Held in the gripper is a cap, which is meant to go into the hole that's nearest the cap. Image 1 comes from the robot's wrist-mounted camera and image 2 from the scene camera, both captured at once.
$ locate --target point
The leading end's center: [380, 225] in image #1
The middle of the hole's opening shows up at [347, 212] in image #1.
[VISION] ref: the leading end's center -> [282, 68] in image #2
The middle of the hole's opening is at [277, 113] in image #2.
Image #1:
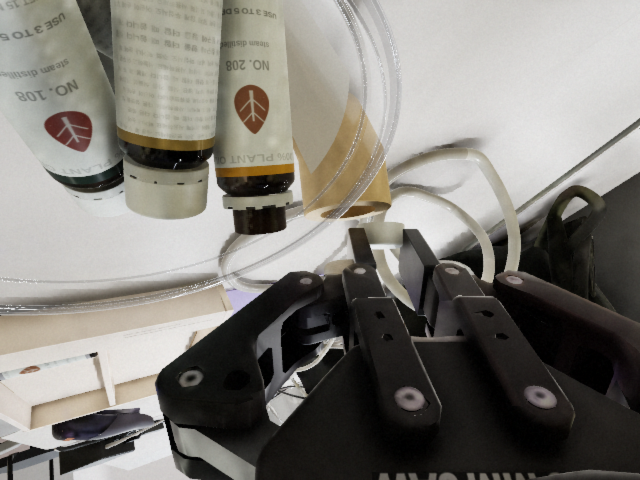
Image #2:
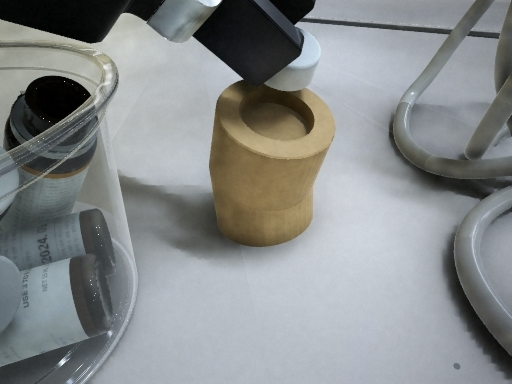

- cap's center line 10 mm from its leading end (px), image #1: [380, 246]
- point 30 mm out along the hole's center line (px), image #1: [355, 276]
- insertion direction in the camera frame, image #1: [-0.11, -0.98, 0.14]
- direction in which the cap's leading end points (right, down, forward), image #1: [0.00, -0.99, 0.12]
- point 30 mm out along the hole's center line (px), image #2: [299, 31]
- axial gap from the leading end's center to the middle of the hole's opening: 8 mm
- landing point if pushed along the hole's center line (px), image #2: [277, 87]
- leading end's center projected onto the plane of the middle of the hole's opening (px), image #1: [378, 208]
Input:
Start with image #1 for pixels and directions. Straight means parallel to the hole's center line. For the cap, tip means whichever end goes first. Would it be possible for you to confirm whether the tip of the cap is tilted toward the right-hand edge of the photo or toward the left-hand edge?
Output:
It is tilted toward the right-hand edge.
